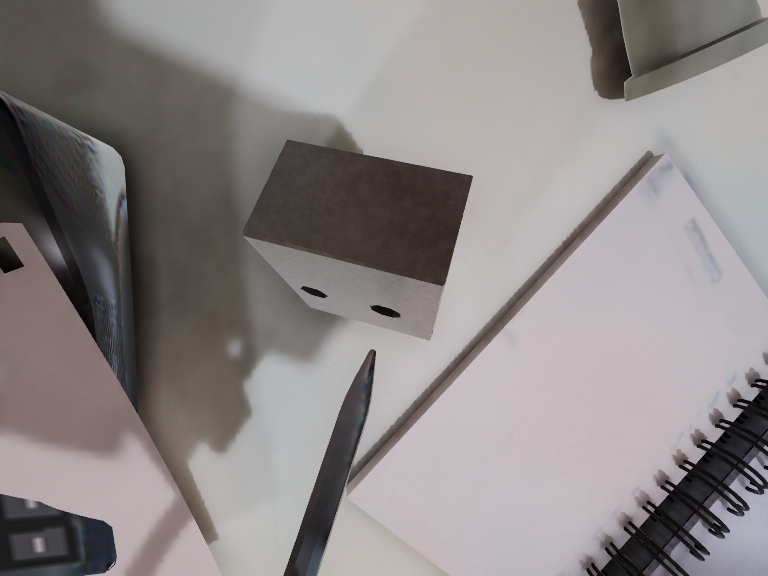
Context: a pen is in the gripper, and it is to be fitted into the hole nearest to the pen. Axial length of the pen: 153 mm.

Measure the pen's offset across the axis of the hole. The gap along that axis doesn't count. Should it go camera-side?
Yes.
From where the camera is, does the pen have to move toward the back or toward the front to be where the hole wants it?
front
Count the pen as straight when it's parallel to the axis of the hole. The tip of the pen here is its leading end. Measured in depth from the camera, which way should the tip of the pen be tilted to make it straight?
Away from the camera
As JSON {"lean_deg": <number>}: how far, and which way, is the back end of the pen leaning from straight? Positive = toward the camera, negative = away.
{"lean_deg": -2.2}
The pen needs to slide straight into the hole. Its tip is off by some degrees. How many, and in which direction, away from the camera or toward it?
2.2 degrees, toward the camera.
